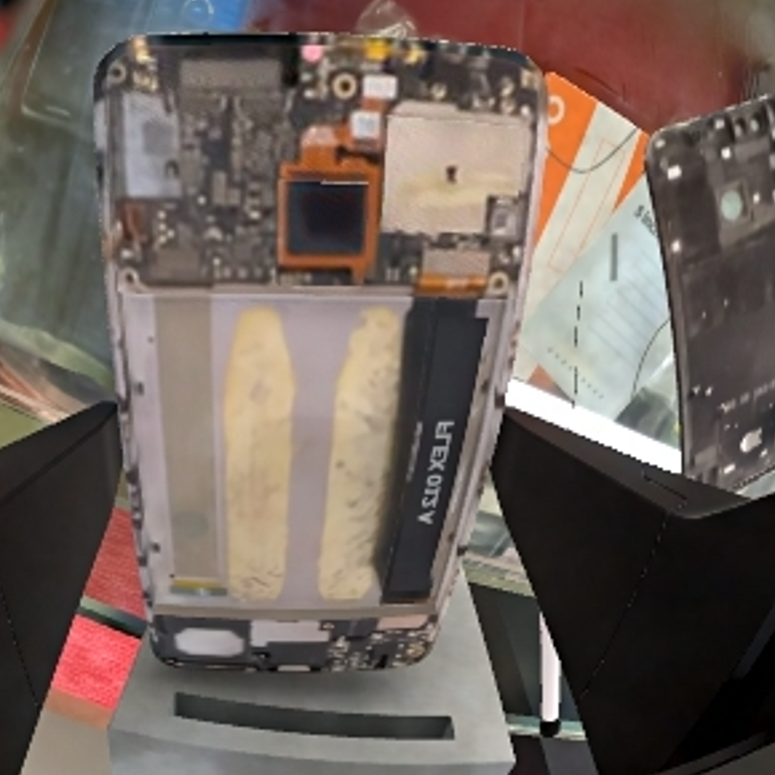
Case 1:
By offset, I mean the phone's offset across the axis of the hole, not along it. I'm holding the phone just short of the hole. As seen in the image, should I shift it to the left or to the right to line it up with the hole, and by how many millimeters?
To the right, 8.9 mm
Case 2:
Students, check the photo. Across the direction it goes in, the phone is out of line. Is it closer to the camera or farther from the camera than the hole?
Farther
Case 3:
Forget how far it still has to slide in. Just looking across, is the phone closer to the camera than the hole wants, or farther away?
farther away
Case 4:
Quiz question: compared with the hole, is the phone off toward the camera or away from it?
Away from it
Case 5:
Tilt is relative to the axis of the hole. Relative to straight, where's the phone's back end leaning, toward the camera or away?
It's leaning toward the camera.
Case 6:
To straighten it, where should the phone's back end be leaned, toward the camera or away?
It should be leaned away from the camera.
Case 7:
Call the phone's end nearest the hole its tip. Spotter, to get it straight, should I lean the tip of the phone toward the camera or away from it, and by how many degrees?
Toward the camera, 9°
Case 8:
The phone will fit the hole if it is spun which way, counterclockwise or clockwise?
clockwise
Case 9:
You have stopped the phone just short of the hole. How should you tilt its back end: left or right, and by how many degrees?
Right, 2°
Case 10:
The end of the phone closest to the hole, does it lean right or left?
It leans right.
